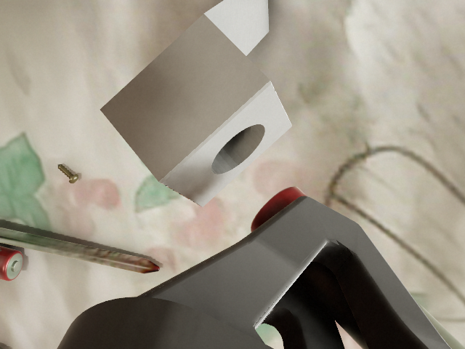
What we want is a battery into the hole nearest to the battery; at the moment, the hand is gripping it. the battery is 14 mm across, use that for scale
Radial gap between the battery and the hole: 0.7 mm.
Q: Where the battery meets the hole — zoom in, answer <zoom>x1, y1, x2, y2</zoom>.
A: <zoom>150, 60, 330, 240</zoom>
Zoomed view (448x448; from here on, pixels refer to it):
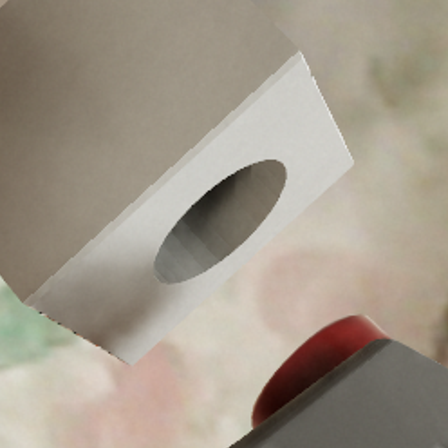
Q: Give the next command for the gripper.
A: Tilt the battery's tail end 3° left, pivoting on its leading end. Move the battery 3.1 mm right. Then slide it straight in.
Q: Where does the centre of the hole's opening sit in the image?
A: (221, 223)
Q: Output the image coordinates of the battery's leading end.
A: (296, 359)
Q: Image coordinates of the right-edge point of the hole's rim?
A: (285, 165)
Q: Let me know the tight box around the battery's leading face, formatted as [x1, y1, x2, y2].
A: [239, 303, 352, 415]
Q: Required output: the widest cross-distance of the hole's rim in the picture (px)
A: 171 px
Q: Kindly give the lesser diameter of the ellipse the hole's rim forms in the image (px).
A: 62 px
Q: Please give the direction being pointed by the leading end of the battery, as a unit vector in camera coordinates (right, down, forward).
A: [-0.66, -0.66, 0.36]
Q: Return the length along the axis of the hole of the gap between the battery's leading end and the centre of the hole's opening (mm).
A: 14.2 mm
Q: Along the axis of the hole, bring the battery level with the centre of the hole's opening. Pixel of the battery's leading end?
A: (196, 246)
